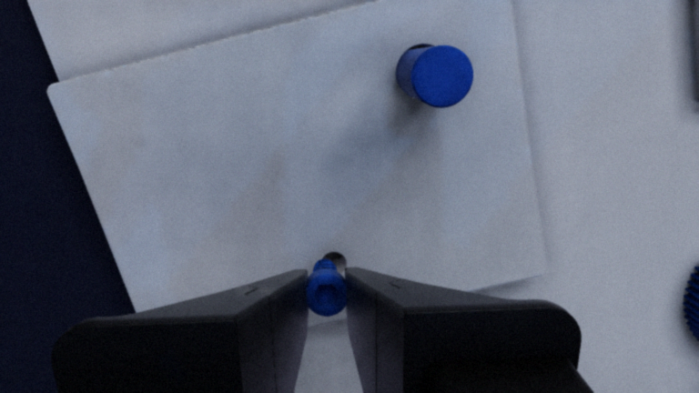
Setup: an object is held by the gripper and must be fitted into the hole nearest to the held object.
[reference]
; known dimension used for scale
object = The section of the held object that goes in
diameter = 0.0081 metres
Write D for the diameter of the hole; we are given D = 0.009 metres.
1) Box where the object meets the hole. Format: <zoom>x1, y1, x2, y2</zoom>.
<zoom>250, 220, 370, 340</zoom>
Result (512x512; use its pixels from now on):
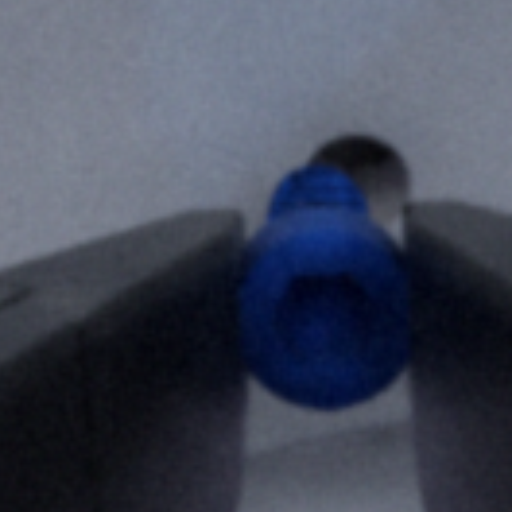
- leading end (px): [318, 212]
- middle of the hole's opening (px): [355, 186]
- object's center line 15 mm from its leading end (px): [322, 268]
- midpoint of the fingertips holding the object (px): [340, 253]
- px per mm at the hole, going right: 11.8
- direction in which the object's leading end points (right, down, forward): [-0.07, -0.12, 0.99]
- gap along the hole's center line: 8 mm
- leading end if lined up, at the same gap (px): [353, 229]
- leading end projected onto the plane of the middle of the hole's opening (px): [321, 170]
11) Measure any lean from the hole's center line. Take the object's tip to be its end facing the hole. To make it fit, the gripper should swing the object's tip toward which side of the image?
Right
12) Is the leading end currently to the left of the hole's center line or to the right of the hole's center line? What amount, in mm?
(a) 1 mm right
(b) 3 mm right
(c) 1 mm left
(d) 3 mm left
d
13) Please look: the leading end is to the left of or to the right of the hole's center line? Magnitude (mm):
3 mm left
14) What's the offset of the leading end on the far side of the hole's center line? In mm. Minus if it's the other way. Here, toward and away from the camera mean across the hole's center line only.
-1
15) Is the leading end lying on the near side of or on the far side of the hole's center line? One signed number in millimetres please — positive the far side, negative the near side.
-1
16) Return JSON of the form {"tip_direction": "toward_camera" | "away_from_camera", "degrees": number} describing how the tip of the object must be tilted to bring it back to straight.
{"tip_direction": "toward_camera", "degrees": 10}
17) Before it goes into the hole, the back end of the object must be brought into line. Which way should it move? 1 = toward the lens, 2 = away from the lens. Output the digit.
2
